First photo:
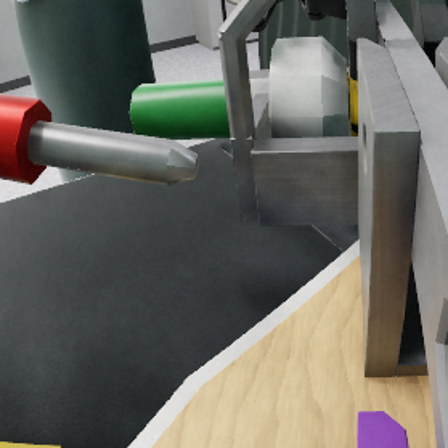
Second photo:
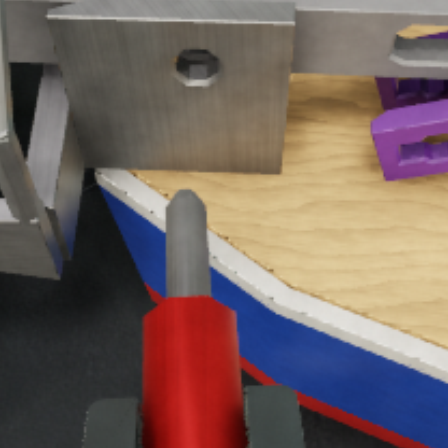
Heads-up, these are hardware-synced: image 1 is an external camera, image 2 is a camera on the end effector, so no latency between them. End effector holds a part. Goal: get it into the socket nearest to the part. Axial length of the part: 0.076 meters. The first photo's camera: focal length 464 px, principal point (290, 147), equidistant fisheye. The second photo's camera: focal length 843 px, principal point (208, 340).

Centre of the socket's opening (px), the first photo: (365, 152)
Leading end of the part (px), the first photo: (197, 166)
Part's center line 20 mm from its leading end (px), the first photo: (96, 151)
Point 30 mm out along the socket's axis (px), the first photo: (199, 156)
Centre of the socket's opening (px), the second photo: (197, 67)
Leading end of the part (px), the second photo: (185, 195)
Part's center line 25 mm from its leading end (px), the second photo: (189, 289)
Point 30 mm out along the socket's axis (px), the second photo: (186, 185)
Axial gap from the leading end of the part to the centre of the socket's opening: 30.9 mm
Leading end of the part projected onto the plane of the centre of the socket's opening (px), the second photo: (196, 75)
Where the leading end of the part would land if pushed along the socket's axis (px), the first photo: (365, 163)
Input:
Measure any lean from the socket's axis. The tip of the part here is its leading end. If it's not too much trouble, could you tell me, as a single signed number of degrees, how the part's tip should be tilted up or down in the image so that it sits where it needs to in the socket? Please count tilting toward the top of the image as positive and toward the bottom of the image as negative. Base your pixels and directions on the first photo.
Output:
+9°
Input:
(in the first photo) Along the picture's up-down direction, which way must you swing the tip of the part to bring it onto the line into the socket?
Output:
Upward
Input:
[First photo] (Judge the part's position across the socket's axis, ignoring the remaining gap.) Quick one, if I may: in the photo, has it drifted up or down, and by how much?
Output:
Down, 1.8 mm
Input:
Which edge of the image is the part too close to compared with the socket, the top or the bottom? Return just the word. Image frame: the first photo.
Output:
bottom
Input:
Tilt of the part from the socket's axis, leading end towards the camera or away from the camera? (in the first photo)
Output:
Away
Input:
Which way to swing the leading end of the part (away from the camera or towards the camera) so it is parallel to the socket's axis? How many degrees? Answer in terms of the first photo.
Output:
Towards, 12°
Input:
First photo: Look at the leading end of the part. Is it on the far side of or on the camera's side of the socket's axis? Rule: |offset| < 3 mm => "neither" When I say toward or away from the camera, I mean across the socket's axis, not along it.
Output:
neither
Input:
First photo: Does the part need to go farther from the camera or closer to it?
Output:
Closer to the camera, by 1.3 mm.
